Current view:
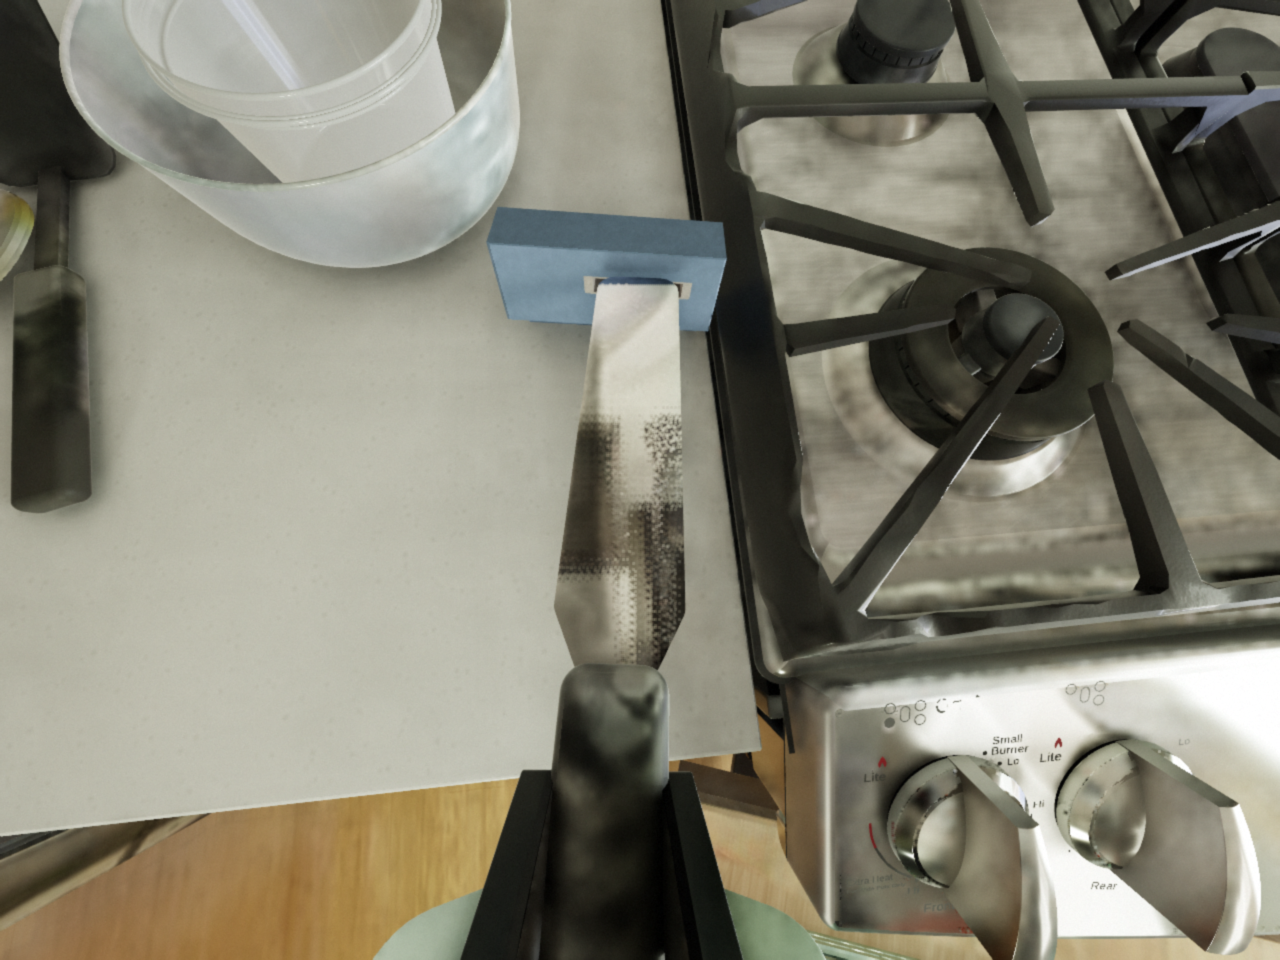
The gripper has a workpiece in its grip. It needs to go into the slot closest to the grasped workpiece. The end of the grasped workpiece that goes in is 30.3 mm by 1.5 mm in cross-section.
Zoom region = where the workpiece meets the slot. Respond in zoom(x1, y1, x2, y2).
zoom(500, 190, 820, 510)
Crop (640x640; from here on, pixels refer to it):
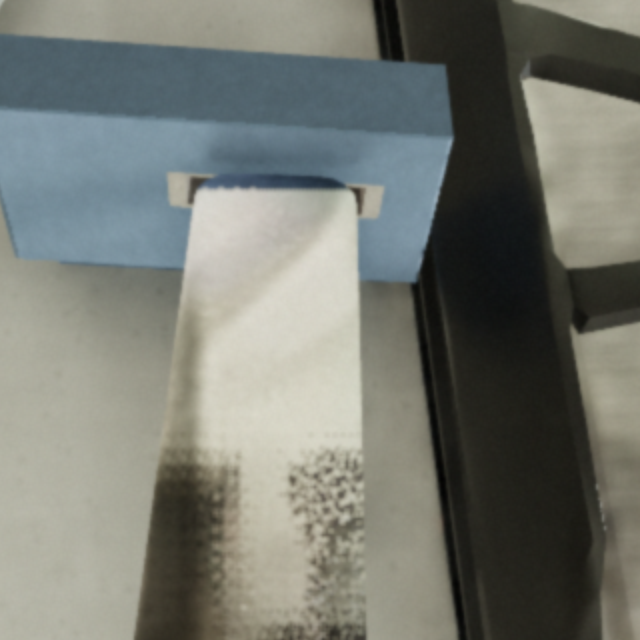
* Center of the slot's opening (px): x=275, y=197
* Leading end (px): x=276, y=177
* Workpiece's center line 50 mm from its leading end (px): x=265, y=384
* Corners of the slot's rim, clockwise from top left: x=185, y=176, x=365, y=187, x=361, y=216, x=187, y=205
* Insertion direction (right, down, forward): [0.03, -0.88, 0.47]
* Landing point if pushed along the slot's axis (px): x=277, y=163
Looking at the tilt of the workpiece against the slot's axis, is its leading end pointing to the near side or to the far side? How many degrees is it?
Near side, 1°
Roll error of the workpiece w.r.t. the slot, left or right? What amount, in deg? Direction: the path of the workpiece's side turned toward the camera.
Left, 2°
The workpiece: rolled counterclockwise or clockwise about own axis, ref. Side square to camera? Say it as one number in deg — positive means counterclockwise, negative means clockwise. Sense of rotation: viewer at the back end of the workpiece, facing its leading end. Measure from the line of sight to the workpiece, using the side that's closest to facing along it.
2
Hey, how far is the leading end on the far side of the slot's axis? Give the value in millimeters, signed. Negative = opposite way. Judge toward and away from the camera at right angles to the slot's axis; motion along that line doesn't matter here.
-7.5
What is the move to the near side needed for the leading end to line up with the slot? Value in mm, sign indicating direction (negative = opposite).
-7.5
